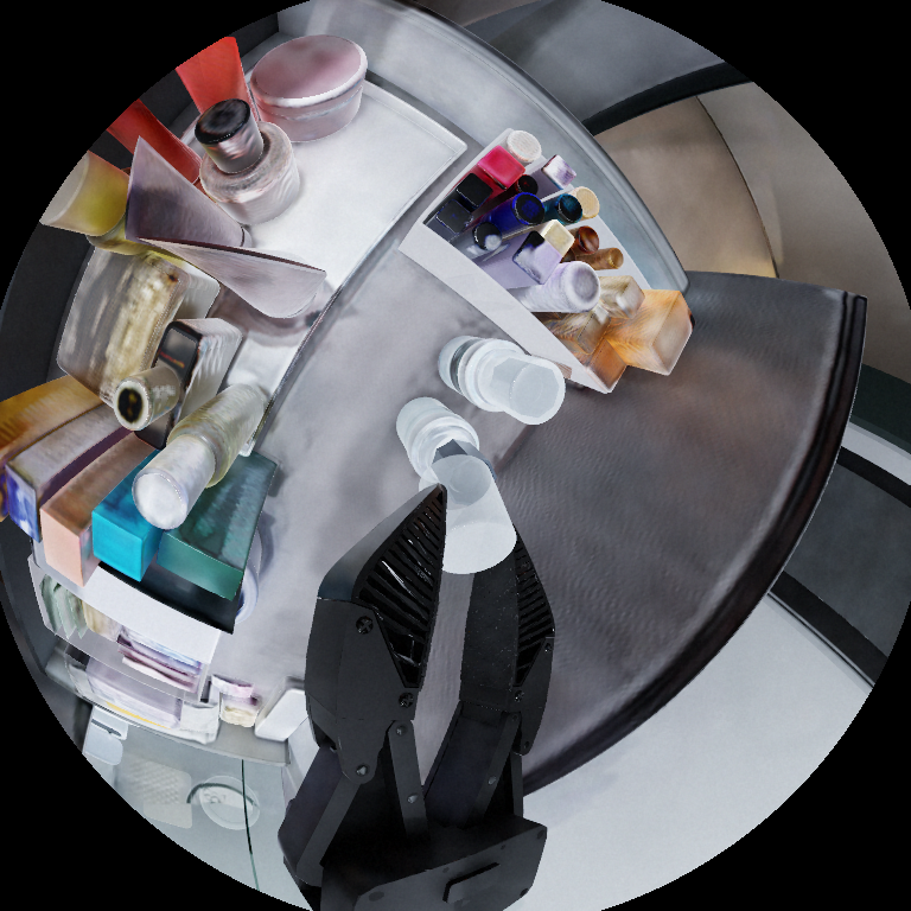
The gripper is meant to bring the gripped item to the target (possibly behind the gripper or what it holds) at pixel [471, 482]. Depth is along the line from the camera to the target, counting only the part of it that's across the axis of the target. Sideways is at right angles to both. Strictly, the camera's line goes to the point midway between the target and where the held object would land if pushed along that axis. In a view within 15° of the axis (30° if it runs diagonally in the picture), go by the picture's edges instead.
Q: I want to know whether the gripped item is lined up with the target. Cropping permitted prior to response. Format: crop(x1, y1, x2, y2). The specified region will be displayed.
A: crop(360, 390, 570, 600)
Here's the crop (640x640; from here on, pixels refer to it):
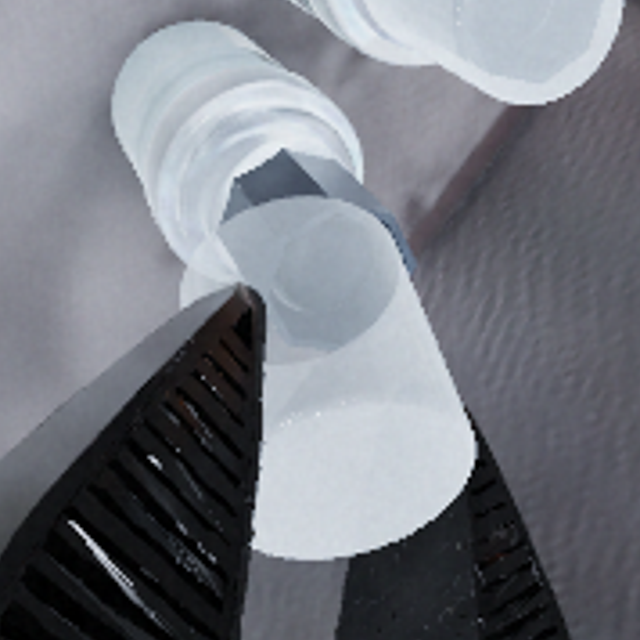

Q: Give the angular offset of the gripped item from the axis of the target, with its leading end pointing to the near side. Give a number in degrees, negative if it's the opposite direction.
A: +7

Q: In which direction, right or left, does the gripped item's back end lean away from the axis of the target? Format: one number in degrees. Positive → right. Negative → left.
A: -14

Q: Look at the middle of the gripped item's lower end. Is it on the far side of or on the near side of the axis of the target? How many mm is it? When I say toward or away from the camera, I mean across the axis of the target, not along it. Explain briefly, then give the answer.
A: Leading end at (291, 286), target at (339, 281)
Gap along the axis ≈ 9.5 mm
Pushed straight on, it lands at (270, 257)
Its miss has a component of 60.5 px to the near side
Scale that way ≈ 5.44 px/mm
Offset = 60.5 / 5.44 = 11.1 mm
=> Near side, 11.1 mm
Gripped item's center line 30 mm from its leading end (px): (338, 451)
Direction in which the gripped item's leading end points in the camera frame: [-0.19, -0.60, 0.78]
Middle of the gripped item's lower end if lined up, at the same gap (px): (362, 310)
